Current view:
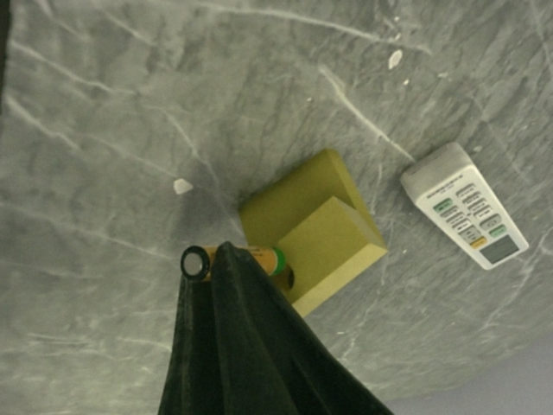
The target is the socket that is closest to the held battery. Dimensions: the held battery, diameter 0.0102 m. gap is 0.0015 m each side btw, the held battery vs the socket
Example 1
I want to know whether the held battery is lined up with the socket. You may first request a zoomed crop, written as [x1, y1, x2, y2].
[210, 210, 340, 340]
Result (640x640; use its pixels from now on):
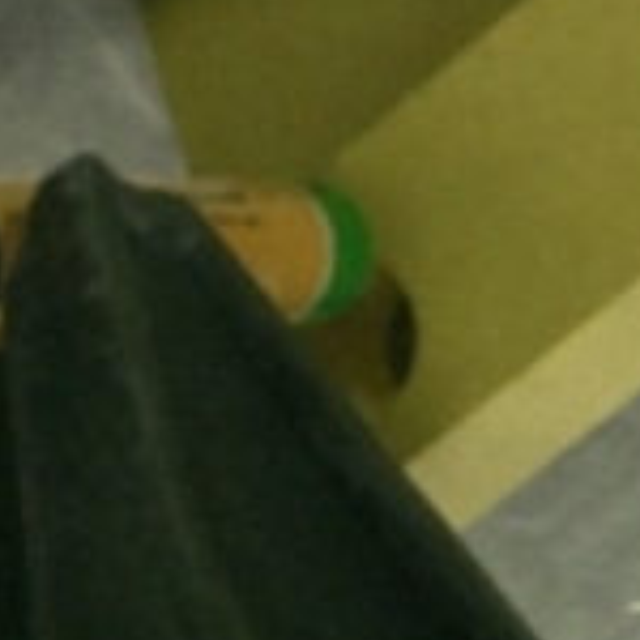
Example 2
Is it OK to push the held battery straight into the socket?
No. Swing the held battery's rear end 4.8° toward the top of the picture and 7.2° to the near side, pivoting on its leading end. Move the held battery 6.3 mm toward the bottom of the picture. Then slide it straight in.
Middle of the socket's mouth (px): (332, 336)
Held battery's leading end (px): (322, 249)
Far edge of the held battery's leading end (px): (264, 243)
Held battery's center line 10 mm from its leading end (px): (247, 252)
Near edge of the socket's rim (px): (416, 345)
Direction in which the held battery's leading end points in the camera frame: [0.52, 0.08, 0.85]
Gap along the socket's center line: 2.4 mm
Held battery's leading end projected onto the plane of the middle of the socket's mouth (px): (335, 251)
